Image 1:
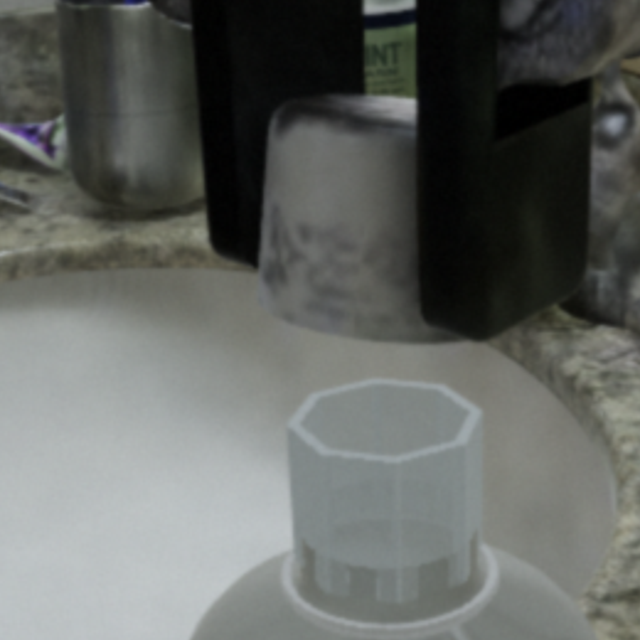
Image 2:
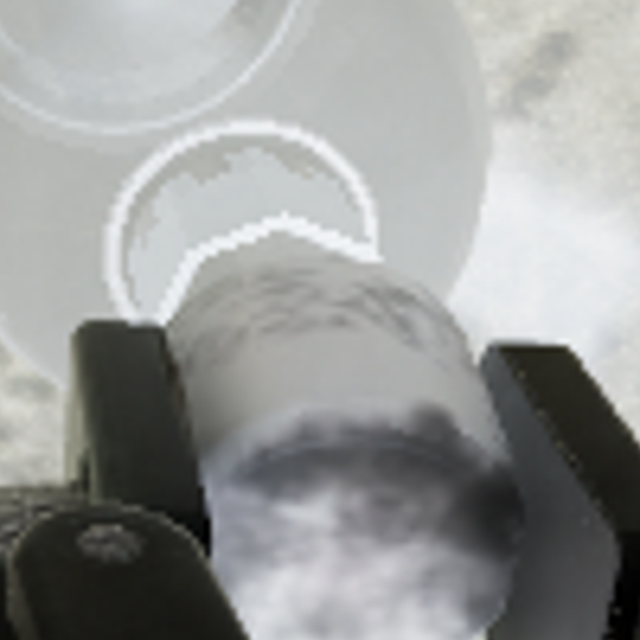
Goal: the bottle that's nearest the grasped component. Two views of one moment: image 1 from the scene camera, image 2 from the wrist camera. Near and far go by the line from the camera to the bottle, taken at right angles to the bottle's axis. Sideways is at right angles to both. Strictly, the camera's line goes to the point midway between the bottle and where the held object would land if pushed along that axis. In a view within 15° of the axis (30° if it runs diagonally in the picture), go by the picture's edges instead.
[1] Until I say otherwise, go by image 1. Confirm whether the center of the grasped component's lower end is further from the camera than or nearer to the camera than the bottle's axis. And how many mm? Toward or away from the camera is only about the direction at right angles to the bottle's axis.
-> 0.3 mm further

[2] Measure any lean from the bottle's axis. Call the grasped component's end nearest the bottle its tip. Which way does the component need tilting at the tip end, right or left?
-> Right

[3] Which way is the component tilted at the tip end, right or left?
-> Left

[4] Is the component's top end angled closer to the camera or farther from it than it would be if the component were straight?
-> It's angled farther from the camera.
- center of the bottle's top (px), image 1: (385, 416)
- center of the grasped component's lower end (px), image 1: (381, 306)
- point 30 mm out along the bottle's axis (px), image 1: (377, 170)
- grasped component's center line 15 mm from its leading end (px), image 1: (394, 176)
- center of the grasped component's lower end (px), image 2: (303, 400)
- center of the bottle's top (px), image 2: (275, 334)
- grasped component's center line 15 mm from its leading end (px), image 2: (329, 509)
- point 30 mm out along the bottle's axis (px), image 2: (336, 484)
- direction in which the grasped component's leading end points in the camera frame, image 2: [0.06, -0.53, 0.84]
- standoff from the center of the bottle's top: 13.9 mm
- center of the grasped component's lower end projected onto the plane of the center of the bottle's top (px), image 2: (277, 336)
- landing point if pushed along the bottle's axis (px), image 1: (384, 415)
